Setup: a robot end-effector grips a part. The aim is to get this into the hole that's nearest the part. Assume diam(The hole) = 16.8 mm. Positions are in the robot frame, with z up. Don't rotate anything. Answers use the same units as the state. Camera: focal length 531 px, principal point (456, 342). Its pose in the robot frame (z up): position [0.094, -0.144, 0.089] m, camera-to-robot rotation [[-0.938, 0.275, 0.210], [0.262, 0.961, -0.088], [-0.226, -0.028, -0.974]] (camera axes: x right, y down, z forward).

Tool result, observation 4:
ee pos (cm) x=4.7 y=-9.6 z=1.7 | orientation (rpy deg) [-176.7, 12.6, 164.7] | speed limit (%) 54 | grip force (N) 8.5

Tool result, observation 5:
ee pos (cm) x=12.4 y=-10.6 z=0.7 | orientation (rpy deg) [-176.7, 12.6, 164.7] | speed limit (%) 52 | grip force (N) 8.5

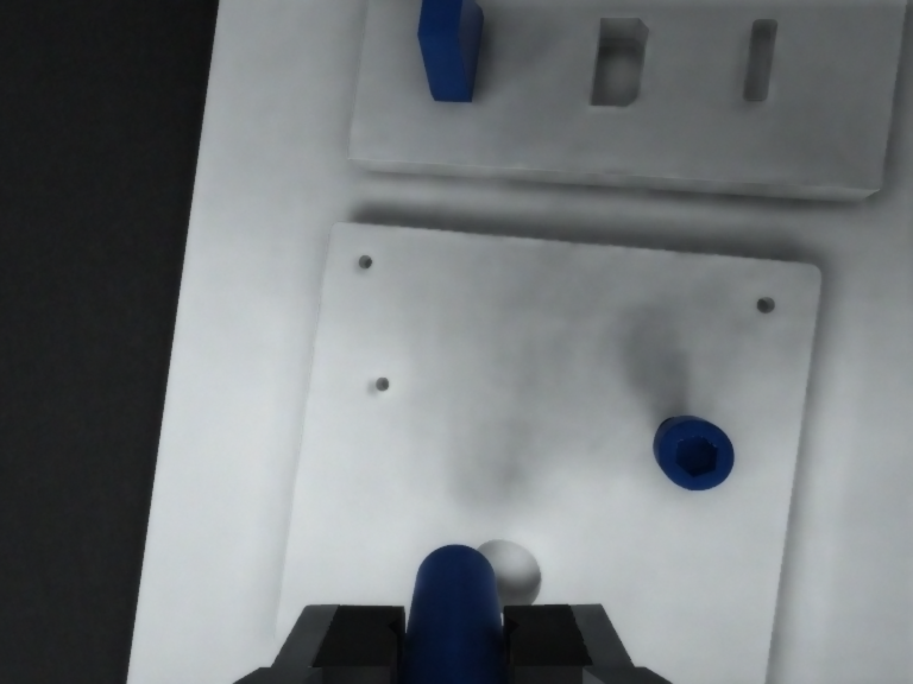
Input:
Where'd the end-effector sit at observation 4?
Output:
x=4.7 y=-9.6 z=1.7
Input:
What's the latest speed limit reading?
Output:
52%
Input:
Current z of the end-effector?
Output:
0.7 cm
